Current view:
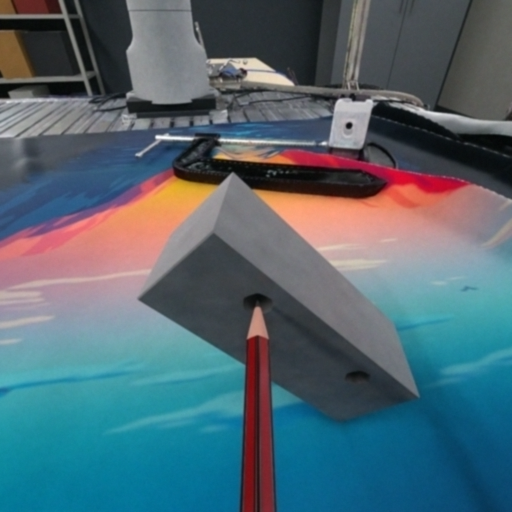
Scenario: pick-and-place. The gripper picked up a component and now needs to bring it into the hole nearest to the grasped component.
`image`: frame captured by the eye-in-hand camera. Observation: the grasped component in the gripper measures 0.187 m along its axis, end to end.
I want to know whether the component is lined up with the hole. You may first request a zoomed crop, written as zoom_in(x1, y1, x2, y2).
zoom_in(190, 270, 320, 400)
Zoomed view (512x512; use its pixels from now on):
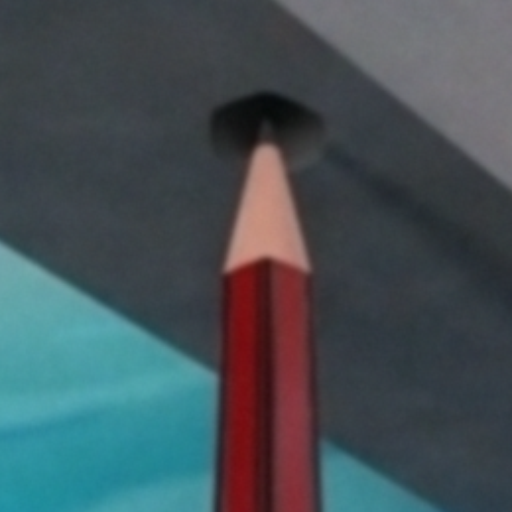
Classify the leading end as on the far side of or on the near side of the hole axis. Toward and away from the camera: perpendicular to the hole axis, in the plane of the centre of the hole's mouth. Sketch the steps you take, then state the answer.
Leading end at (266, 121), hole at (267, 135)
Gap along the axis ≈ 2.1 mm
Pushed straight in, it lands at (268, 103)
Its miss has a component of 31.8 px to the near side
Scale that way ≈ 7.69 px/mm
Offset = 31.8 / 7.69 = 4.1 mm
Answer: near side
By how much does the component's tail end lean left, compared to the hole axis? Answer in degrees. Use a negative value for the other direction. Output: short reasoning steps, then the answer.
Leading end at (266, 121)
30 mm back along its center line: (267, 421)
If it were straight, that would be at (233, 450)
The difference has a component of 30.4 px right
At about 15.08 px/mm, that's 30.4 / 15.08 = 2.0 mm
Its tail end leans asin(2.0 / 30) = 4° that way, so its leading end points left
Answer: -4
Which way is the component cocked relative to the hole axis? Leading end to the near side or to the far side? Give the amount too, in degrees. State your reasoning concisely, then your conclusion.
If it were straight, the component would be seen about 47° from end-on
It's seen about 40° from end-on
Its tail end leans 47 - 40 = 7° to the near side, so its leading end points to the far side
Answer: 7° to the far side
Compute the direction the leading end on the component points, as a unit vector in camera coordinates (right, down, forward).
[0.00, -0.53, 0.85]
